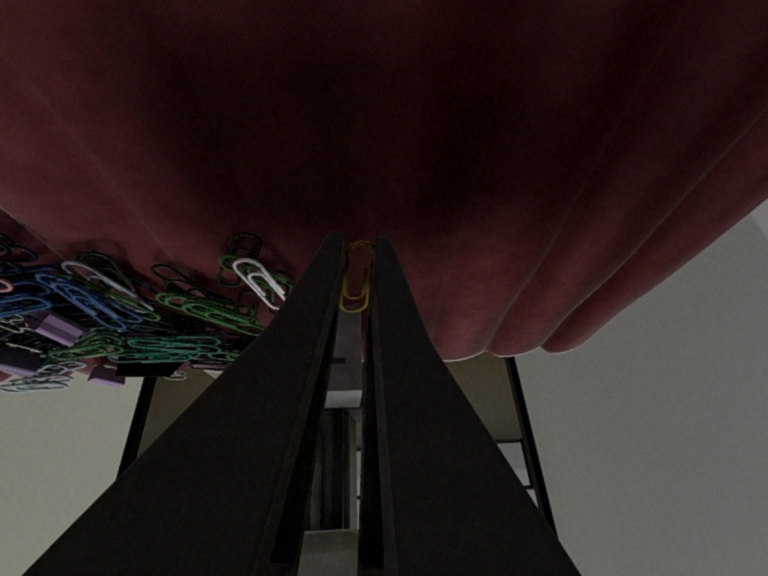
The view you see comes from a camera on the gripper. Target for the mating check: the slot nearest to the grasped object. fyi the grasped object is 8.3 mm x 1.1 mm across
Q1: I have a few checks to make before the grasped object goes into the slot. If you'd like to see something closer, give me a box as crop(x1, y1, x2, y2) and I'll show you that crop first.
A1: crop(270, 240, 440, 410)
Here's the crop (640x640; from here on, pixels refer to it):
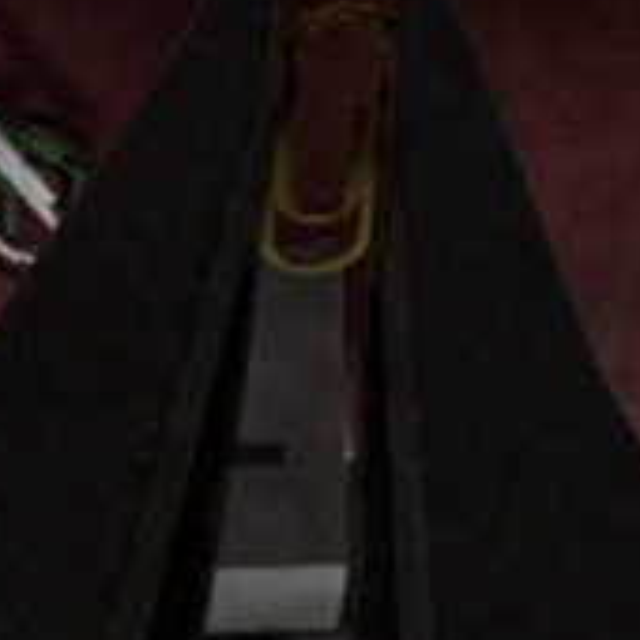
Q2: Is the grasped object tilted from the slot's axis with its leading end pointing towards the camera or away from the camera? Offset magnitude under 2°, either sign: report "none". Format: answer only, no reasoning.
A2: towards
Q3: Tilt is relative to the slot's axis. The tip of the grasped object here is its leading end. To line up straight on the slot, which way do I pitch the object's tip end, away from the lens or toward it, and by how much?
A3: Away from the lens, 4°
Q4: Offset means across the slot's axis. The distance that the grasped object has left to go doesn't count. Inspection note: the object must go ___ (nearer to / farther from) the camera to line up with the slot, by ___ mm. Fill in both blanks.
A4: Nearer to, 3.9 mm
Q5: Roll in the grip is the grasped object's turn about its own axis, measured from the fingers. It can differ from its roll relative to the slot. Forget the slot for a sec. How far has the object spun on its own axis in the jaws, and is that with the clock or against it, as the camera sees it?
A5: 10 degrees against the clock
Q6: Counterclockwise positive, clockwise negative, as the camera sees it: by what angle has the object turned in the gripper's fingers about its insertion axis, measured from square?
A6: 10°
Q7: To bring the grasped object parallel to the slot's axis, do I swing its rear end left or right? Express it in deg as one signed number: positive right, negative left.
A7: -1
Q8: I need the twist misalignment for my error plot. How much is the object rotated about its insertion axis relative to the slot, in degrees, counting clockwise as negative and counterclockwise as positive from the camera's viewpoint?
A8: 5°
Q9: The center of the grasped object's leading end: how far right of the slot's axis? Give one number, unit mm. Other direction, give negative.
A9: 6.0
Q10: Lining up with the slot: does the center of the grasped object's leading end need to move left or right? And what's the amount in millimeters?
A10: 6.0 mm left
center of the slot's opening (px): [236, 455]
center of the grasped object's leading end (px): [312, 269]
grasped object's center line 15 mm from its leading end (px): [323, 151]
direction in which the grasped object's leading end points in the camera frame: [-0.12, 0.57, 0.81]
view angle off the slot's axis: 20°
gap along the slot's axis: 29.0 mm
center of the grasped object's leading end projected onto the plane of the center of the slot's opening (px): [303, 413]
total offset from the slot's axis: 7.2 mm
